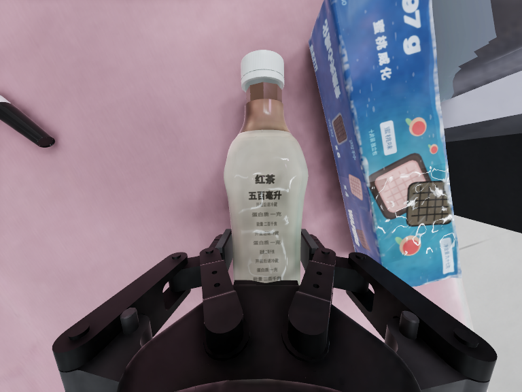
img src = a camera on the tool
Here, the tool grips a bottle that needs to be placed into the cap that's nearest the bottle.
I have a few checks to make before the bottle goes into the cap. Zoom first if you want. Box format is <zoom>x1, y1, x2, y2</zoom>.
<zoom>160, 20, 350, 210</zoom>
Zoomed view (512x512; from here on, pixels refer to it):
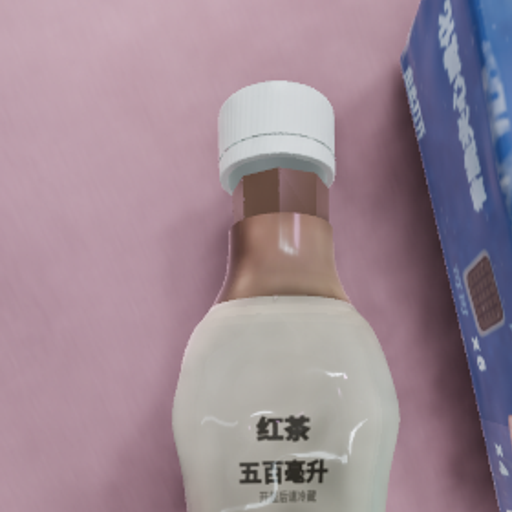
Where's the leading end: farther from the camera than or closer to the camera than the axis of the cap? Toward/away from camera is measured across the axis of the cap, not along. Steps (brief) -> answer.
Leading end at (280, 190), cap at (277, 182)
Gap along the axis ≈ 3.0 mm
Pushed straight in, it lands at (280, 178)
Its miss has a component of 3.6 px closer to the camera
Scale that way ≈ 1.69 px/mm
Offset = 3.6 / 1.69 = 2.1 mm
Answer: closer
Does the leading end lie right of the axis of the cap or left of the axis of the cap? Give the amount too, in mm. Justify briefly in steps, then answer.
Leading end at (280, 190), cap at (277, 182)
Gap along the axis ≈ 3.0 mm
Pushed straight in, it lands at (280, 178)
Its miss has a component of 3.3 px right
Scale that way ≈ 3.71 px/mm
Offset = 3.3 / 3.71 = 0.9 mm
Answer: right, 0.9 mm
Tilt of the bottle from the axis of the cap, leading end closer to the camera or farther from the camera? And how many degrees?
farther, 1 deg
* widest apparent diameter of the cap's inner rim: 100 px
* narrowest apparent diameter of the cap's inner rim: 45 px
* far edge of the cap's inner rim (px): (277, 202)
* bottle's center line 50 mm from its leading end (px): (282, 380)
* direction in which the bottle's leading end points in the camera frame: [-0.01, -0.99, -0.16]
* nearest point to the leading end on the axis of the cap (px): (277, 194)
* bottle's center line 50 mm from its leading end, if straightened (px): (283, 380)
